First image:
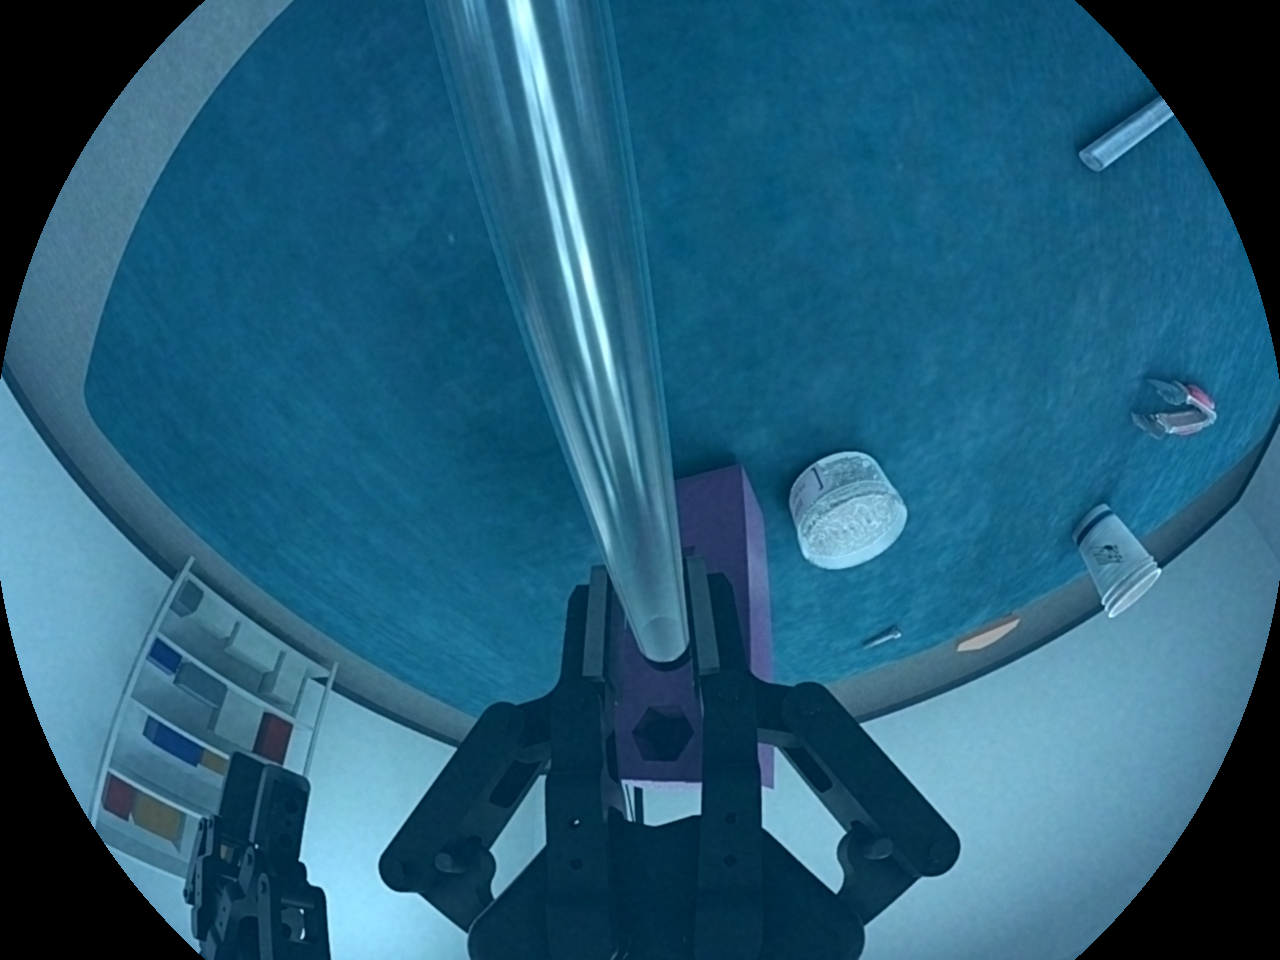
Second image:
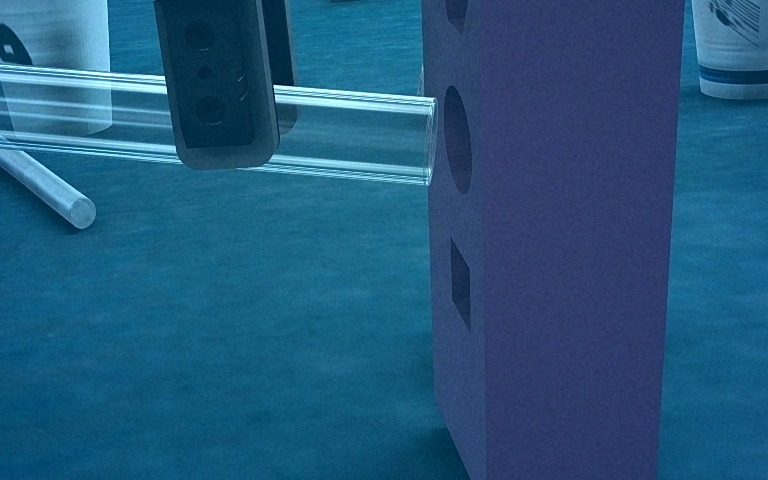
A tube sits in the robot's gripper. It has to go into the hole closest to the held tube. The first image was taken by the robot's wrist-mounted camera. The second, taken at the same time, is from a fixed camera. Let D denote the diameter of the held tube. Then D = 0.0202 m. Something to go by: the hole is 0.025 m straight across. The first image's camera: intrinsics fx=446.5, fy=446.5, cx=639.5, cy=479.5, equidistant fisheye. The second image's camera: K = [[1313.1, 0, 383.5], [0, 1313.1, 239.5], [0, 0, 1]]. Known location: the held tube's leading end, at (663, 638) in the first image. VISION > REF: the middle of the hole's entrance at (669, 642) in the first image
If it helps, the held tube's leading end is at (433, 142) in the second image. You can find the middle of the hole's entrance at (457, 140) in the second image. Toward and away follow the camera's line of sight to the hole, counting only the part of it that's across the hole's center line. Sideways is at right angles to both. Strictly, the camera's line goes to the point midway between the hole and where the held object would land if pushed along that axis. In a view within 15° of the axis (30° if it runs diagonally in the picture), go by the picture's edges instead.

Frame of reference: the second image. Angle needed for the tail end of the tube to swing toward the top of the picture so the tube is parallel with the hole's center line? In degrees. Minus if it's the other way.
-12
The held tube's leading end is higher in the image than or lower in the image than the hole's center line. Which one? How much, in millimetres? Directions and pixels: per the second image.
higher, 0.3 mm
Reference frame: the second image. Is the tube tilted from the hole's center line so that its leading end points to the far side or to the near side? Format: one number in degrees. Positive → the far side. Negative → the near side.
-16
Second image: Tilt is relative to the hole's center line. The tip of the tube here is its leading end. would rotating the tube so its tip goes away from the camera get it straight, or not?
yes
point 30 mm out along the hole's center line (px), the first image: (636, 609)
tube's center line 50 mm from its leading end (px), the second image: (217, 124)
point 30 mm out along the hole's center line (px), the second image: (327, 156)
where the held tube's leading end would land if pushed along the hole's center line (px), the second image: (457, 139)
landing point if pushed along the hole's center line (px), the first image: (668, 643)
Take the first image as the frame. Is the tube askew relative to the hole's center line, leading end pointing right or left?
left
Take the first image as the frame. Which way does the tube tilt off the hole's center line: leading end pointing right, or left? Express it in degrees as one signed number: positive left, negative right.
10
